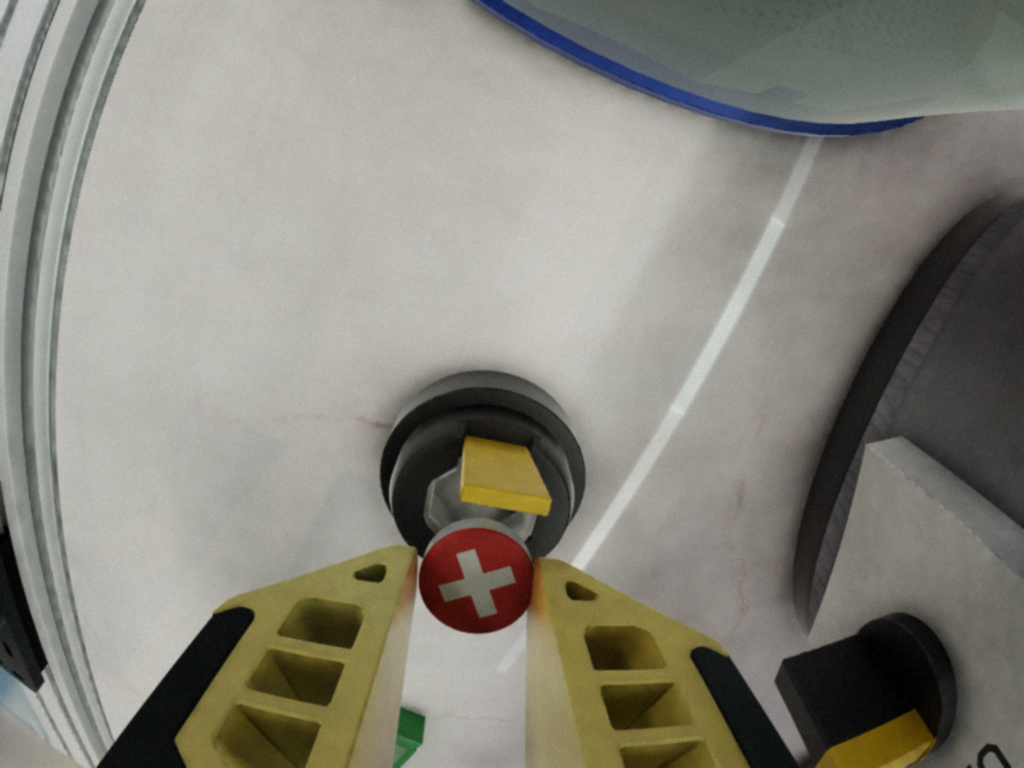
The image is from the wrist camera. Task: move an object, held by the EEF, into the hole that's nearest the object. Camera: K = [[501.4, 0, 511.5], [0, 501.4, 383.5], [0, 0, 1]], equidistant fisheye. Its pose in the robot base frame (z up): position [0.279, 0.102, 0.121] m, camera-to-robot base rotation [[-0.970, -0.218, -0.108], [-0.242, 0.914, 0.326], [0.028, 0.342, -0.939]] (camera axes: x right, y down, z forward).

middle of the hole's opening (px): [479, 519]
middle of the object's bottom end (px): [477, 569]
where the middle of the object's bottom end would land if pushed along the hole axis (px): [479, 519]

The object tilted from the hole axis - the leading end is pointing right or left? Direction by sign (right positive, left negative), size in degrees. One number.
-1

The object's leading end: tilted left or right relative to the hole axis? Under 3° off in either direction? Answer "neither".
neither

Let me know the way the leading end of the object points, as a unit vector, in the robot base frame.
[-0.05, 0.33, -0.94]

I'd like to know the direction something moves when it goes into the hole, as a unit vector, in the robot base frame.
[0.00, 0.00, -1.00]

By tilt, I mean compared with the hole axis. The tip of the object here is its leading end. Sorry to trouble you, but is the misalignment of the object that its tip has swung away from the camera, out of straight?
Yes

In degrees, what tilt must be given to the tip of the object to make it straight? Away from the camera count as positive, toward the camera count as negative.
-20°

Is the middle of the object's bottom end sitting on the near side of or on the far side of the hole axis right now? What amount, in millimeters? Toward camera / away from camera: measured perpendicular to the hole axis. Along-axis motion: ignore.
0.0 mm

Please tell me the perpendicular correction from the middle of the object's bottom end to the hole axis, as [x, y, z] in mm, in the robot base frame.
[0.0, 0.0, 0.0]

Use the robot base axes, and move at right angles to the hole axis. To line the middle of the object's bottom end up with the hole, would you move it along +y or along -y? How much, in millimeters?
0.0 mm
